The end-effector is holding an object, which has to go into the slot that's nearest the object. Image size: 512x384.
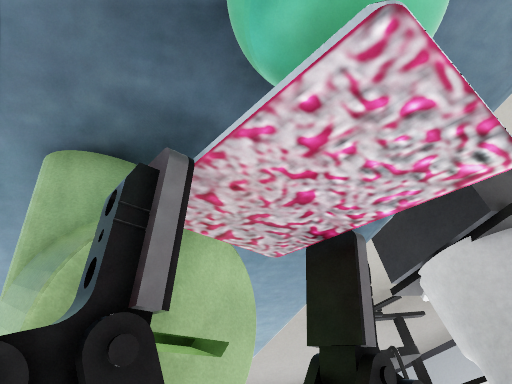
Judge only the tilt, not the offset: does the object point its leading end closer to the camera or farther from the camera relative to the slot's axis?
Farther
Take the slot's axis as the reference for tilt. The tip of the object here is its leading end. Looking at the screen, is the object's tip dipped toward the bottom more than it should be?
Yes
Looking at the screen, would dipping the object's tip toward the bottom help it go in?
No
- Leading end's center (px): [216, 234]
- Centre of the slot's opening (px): [167, 342]
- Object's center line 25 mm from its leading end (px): [260, 210]
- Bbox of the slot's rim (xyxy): [80, 325, 228, 356]
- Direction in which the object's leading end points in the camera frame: [-0.64, 0.39, 0.66]
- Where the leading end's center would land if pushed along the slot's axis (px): [184, 236]
